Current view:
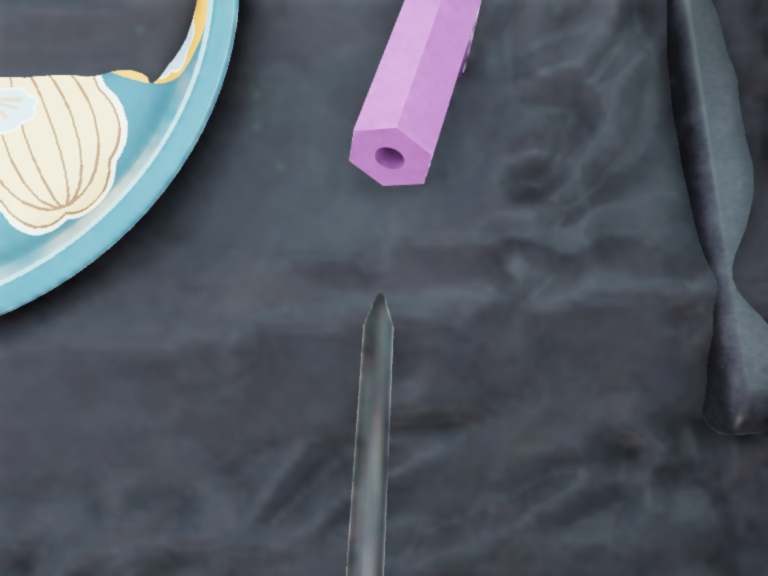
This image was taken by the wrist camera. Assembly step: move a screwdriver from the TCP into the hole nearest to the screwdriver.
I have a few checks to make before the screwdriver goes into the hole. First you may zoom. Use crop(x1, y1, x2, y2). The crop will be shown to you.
crop(250, 120, 590, 460)
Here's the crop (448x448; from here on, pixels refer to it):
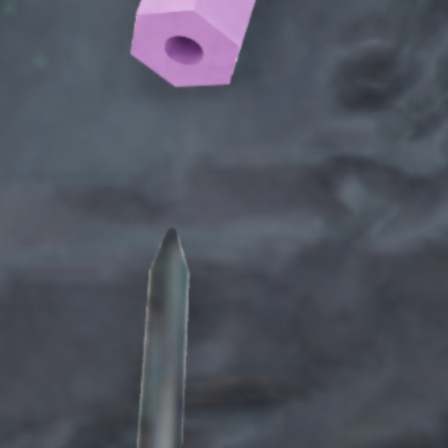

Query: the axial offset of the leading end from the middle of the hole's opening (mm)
28.9 mm

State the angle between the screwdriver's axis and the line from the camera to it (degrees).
53 deg

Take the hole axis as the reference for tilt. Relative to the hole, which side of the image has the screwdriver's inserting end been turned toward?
Left

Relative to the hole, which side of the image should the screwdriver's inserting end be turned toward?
Right

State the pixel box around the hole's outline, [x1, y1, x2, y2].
[163, 35, 203, 64]

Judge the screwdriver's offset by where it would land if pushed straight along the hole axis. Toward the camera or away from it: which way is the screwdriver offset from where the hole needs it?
Away

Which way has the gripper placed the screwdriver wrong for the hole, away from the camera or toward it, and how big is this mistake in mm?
Away from the camera, 2.4 mm.

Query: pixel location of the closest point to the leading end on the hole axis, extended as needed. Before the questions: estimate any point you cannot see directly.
[128, 207]

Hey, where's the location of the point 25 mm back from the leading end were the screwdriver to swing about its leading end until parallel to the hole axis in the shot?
[118, 396]

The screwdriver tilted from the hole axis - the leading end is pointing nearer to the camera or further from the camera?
further

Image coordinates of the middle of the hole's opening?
[183, 50]

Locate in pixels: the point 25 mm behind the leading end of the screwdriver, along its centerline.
[162, 394]

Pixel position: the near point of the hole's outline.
[187, 37]

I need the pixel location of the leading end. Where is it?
[171, 231]

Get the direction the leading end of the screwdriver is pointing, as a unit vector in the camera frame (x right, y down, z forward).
[0.04, -0.80, 0.61]

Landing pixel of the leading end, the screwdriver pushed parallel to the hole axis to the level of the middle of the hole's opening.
[221, 74]

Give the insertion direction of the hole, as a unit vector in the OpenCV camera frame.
[0.26, -0.83, 0.50]
